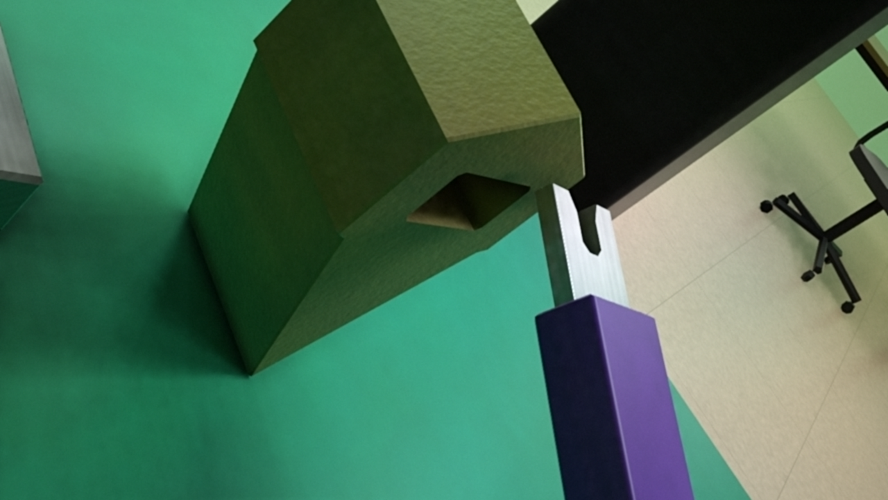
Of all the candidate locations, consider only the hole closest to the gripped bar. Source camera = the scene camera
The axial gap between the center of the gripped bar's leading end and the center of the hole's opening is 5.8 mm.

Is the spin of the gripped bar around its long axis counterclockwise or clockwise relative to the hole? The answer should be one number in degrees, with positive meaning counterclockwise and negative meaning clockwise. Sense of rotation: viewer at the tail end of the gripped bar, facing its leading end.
+1
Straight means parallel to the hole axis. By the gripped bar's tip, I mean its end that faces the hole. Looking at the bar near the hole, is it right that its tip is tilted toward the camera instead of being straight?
No
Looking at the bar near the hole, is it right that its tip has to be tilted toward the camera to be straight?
Yes
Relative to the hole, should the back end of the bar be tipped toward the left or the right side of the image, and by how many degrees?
Toward the right side, 16 degrees
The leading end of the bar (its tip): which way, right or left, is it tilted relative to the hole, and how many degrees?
Right, 16°
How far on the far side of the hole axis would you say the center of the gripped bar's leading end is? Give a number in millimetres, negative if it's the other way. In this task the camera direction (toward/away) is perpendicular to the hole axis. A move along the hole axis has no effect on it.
+6.5
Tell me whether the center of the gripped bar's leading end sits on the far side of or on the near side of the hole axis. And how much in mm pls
Far side, 6.5 mm
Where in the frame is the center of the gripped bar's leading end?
[572, 200]
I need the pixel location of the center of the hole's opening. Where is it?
[470, 203]
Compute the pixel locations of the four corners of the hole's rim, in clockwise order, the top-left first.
[402, 220], [462, 171], [534, 187], [477, 231]
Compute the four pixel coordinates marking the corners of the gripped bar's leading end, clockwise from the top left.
[533, 190], [552, 181], [610, 210], [591, 218]
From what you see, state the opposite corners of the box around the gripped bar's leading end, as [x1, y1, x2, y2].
[533, 181, 610, 218]
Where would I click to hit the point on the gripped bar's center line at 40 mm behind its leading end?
[616, 427]
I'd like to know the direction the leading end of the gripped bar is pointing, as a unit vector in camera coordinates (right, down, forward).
[-0.12, -0.91, 0.40]
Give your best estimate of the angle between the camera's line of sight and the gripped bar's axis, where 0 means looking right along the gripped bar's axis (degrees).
65 degrees
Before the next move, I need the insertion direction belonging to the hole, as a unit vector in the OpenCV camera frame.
[-0.41, -0.84, 0.36]
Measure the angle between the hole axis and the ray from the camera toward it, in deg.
67 degrees
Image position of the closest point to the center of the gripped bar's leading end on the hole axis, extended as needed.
[484, 231]
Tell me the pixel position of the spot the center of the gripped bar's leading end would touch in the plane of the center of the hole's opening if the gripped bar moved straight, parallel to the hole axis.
[557, 173]
